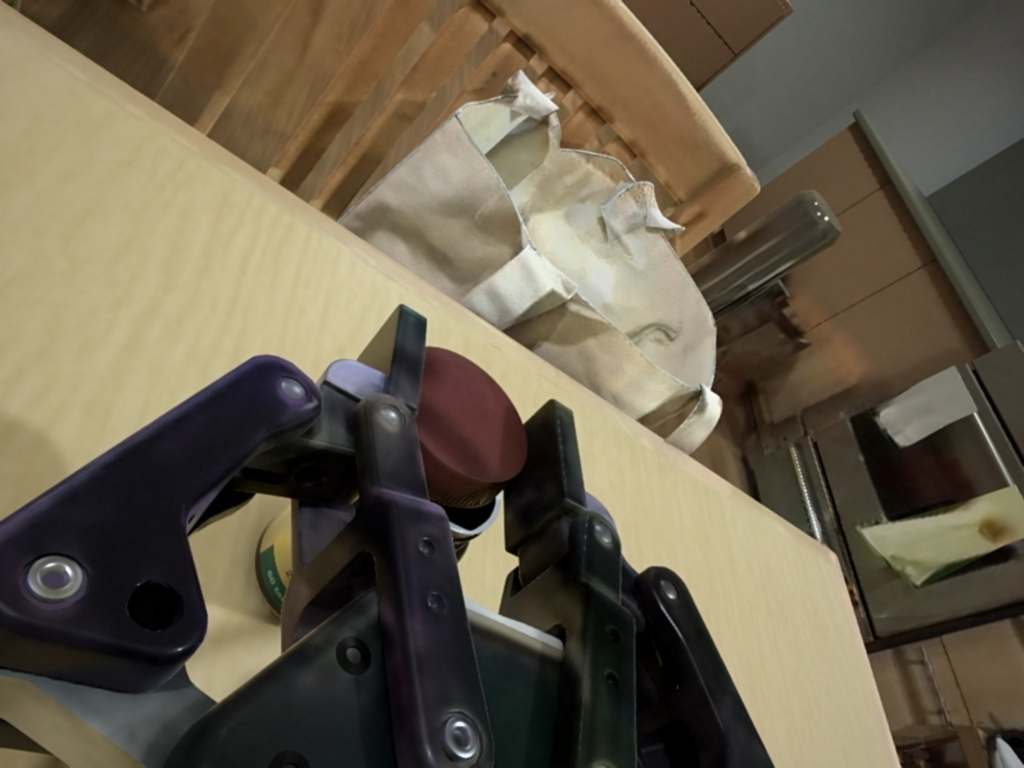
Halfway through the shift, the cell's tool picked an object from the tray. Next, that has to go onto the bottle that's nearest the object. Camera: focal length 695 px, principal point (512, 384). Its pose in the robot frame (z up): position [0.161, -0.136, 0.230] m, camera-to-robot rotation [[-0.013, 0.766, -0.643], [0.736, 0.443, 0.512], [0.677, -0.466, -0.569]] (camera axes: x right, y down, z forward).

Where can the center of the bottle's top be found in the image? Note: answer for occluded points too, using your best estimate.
(458, 477)

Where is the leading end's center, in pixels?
(439, 434)

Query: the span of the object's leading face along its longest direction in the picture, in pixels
167 px

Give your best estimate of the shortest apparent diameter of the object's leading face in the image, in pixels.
104 px

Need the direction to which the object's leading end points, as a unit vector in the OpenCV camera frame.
[-0.63, 0.58, 0.51]

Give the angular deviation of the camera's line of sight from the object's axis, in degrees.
52°

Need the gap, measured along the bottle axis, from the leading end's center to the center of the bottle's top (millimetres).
25.6 mm

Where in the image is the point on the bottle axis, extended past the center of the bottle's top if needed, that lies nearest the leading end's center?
(516, 442)

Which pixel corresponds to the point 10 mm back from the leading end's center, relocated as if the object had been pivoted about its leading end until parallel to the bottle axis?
(465, 417)

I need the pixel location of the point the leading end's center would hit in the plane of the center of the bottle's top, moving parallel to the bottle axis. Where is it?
(381, 474)

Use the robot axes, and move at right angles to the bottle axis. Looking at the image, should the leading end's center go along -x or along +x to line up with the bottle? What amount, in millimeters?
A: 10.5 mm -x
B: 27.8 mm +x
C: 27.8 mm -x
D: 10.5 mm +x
A

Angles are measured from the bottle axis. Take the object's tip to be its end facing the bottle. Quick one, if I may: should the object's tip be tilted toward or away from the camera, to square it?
Away

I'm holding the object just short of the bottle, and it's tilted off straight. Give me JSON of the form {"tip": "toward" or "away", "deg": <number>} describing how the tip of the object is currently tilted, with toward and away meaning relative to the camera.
{"tip": "toward", "deg": 3}

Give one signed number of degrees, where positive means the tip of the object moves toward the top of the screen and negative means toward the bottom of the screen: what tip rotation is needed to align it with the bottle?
7

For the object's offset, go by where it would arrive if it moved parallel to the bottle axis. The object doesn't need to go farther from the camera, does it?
Yes, it does.

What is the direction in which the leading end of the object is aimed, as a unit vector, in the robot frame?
[0.12, 0.06, -0.99]

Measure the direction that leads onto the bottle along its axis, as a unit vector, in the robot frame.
[0.00, 0.00, -1.00]

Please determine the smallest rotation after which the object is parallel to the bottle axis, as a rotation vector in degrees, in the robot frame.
[-3, 7, 0]
